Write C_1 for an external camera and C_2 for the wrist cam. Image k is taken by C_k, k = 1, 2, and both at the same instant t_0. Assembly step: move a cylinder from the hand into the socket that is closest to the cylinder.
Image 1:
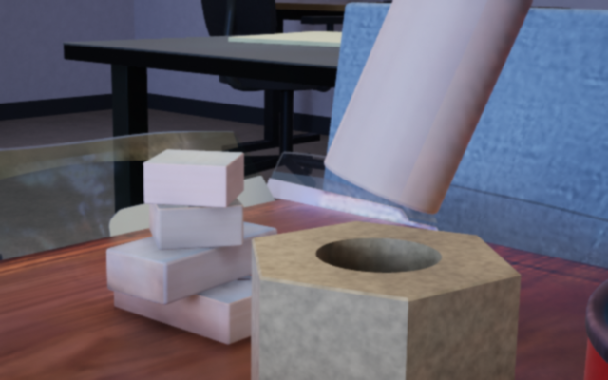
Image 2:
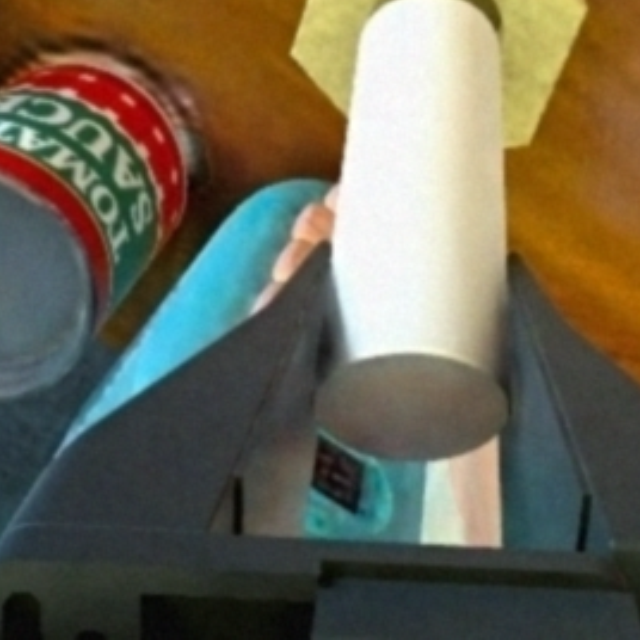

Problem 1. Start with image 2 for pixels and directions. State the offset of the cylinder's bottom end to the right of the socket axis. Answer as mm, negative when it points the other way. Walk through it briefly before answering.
Leading end at (429, 49), socket at (435, 33)
Gap along the axis ≈ 16.4 mm
Pushed straight in, it lands at (435, 32)
Its miss has a component of 0.2 px to the right
Scale that way ≈ 4.3 px/mm
Offset = 0.2 / 4.3 = 0.0 mm
Answer: 0.0
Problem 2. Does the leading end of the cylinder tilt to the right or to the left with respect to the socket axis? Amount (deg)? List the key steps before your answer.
Leading end at (429, 49)
50 mm back along its center line: (425, 215)
If it were straight, that would be at (401, 122)
The difference has a component of 20.4 px to the right
At about 5.69 px/mm, that's 20.4 / 5.69 = 3.6 mm
Its tail end leans asin(3.6 / 50) = 4° that way, so its leading end points to the left
Answer: 4° left
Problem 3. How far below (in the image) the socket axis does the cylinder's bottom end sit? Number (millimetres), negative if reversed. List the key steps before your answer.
Leading end at (429, 49), socket at (435, 33)
Gap along the axis ≈ 16.4 mm
Pushed straight in, it lands at (435, 32)
Its miss has a component of 1.1 px toward the top of the picture
Scale that way ≈ 4.25 px/mm
Offset = 1.1 / 4.25 = 0.3 mm
Answer: -0.3
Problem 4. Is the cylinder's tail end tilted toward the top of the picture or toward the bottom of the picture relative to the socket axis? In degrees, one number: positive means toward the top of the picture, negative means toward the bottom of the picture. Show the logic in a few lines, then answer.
Leading end at (429, 49)
50 mm back along its center line: (425, 215)
If it were straight, that would be at (401, 122)
The difference has a component of 100.3 px toward the bottom of the picture
At about 5.33 px/mm, that's 100.3 / 5.33 = 18.8 mm
Its tail end leans asin(18.8 / 50) = 22° that way, so its leading end points toward the top of the picture
Answer: -22
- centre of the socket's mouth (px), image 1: (378, 254)
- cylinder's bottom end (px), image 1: (379, 189)
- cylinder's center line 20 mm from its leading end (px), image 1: (413, 113)
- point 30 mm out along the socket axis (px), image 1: (382, 133)
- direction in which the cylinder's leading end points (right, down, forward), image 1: [-0.39, 0.91, 0.14]
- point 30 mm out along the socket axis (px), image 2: (422, 67)
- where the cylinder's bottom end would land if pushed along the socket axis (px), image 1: (377, 254)
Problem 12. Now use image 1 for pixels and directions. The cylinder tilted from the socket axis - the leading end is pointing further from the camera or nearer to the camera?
nearer
